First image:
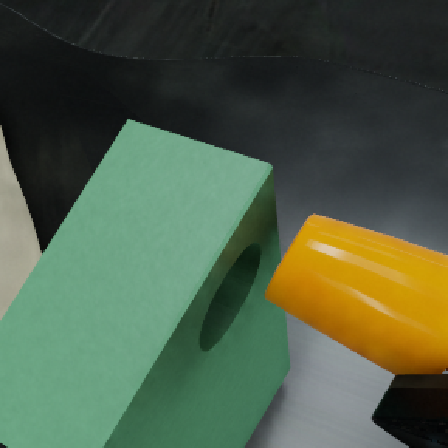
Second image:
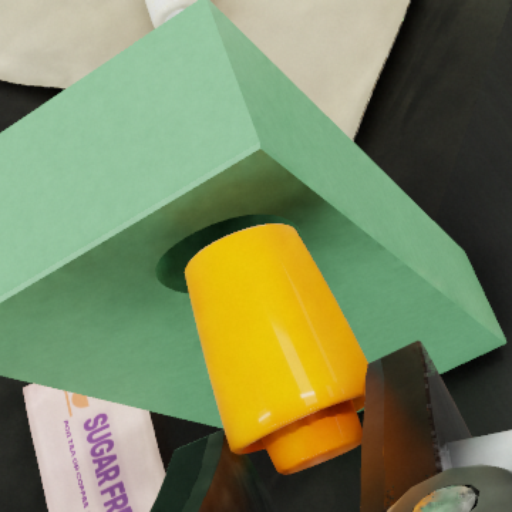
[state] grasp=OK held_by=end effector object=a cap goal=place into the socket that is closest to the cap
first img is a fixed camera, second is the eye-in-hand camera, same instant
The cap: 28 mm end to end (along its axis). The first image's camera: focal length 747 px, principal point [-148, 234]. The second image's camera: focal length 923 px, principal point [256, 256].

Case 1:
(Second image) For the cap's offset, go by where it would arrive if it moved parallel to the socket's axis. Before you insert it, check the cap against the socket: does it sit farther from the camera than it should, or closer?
Closer
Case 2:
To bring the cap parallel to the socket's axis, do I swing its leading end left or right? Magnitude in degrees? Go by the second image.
Right, 3°
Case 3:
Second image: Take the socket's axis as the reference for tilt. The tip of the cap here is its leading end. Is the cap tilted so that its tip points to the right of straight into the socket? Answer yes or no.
no
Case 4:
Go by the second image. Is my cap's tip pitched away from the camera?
No.
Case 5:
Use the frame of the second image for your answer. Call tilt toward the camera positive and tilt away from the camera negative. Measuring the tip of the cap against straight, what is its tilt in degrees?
+8°
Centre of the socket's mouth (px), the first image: [230, 297]
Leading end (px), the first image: [286, 255]
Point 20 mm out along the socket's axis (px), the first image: [358, 353]
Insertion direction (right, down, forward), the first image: [-0.68, -0.38, 0.62]
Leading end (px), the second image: [239, 250]
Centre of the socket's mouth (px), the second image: [229, 256]
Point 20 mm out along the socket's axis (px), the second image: [272, 384]
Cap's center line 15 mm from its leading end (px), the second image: [283, 360]
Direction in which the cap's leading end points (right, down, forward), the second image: [-0.35, -0.88, 0.32]
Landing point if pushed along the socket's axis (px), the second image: [225, 208]
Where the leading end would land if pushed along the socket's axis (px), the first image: [244, 239]
